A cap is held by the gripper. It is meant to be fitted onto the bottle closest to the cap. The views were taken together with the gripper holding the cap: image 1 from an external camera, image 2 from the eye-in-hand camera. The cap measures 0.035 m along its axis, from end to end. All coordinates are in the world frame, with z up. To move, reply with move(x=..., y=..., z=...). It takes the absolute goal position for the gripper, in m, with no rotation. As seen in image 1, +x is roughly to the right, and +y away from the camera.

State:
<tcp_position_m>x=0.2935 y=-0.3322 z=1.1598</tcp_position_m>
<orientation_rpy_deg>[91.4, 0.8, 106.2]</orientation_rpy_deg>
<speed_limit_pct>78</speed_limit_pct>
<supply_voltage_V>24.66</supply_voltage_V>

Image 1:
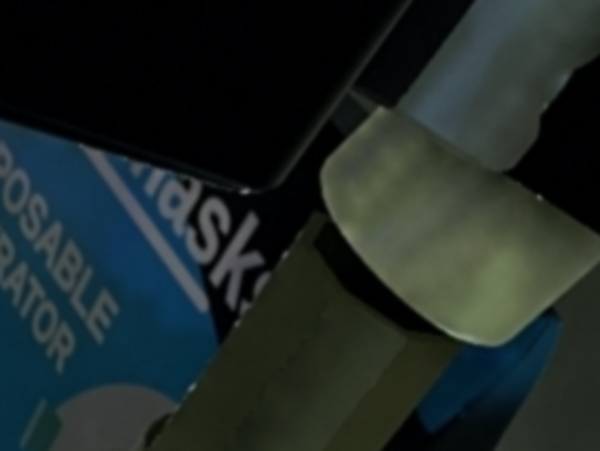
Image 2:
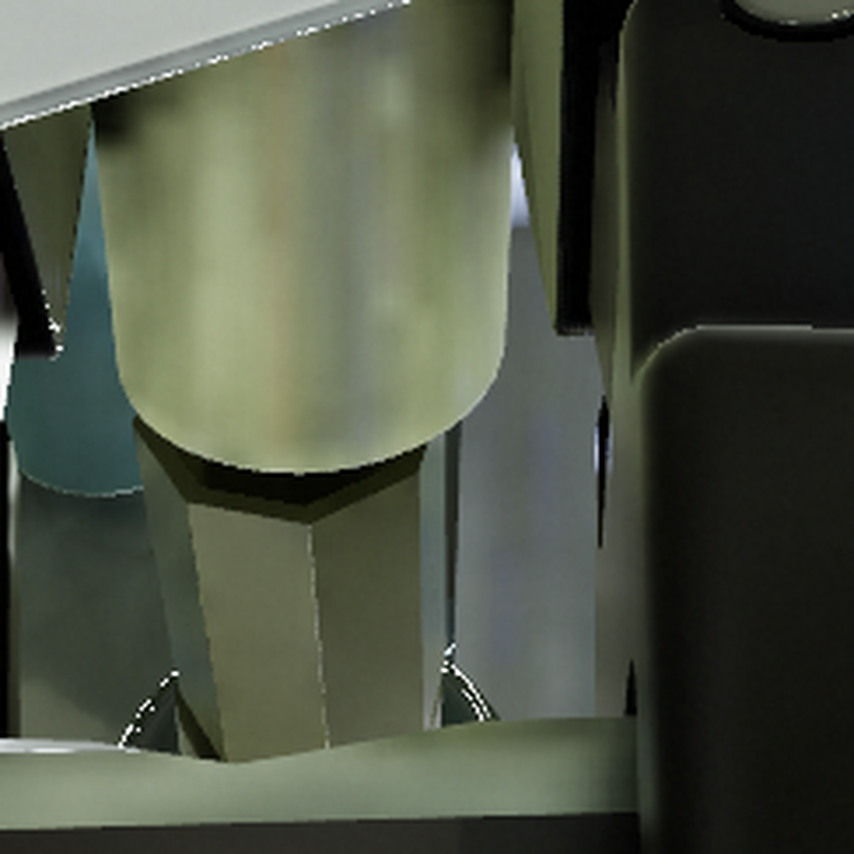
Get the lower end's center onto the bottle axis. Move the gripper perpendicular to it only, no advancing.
move(x=0.2928, y=-0.3306, z=1.1598)

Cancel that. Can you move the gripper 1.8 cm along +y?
move(x=0.2935, y=-0.3142, z=1.1598)
